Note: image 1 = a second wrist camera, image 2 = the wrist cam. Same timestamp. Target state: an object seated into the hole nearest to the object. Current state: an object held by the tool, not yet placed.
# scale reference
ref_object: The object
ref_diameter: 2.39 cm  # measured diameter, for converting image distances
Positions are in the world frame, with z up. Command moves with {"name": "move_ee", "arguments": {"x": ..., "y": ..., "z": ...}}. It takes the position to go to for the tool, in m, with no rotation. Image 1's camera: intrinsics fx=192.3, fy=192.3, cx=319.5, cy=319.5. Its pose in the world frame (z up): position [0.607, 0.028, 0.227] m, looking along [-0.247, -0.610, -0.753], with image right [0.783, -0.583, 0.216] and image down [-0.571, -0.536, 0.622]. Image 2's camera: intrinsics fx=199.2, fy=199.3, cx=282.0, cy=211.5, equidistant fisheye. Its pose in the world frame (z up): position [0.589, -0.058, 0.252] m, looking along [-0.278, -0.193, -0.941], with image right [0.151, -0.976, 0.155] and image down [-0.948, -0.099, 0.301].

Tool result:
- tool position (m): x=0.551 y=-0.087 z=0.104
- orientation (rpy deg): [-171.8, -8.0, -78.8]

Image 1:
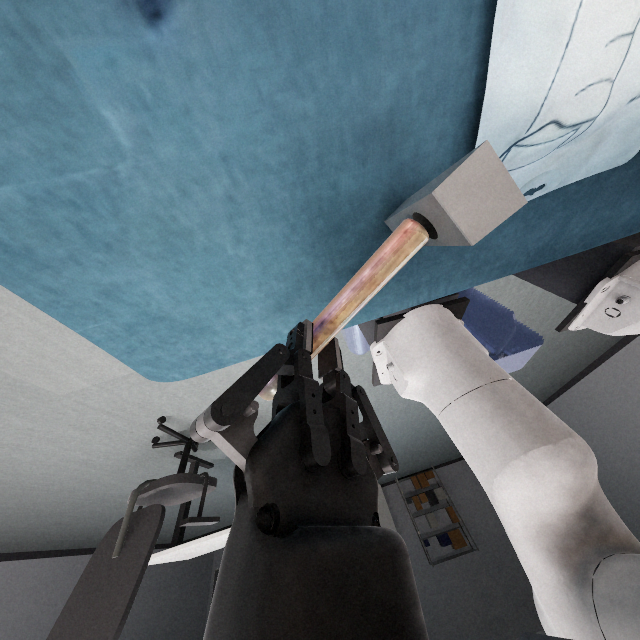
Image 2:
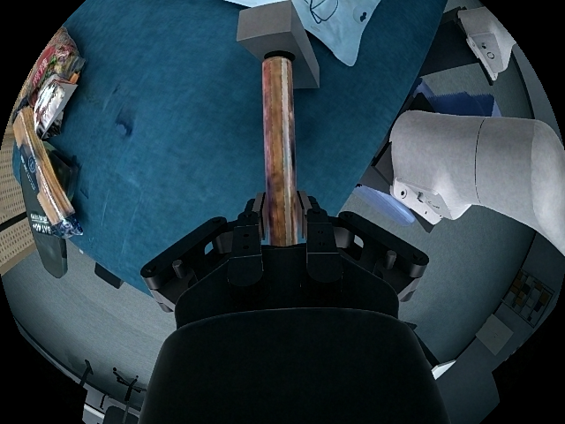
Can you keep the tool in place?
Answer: {"name": "move_ee", "arguments": {"x": 0.551, "y": -0.087, "z": 0.104}}
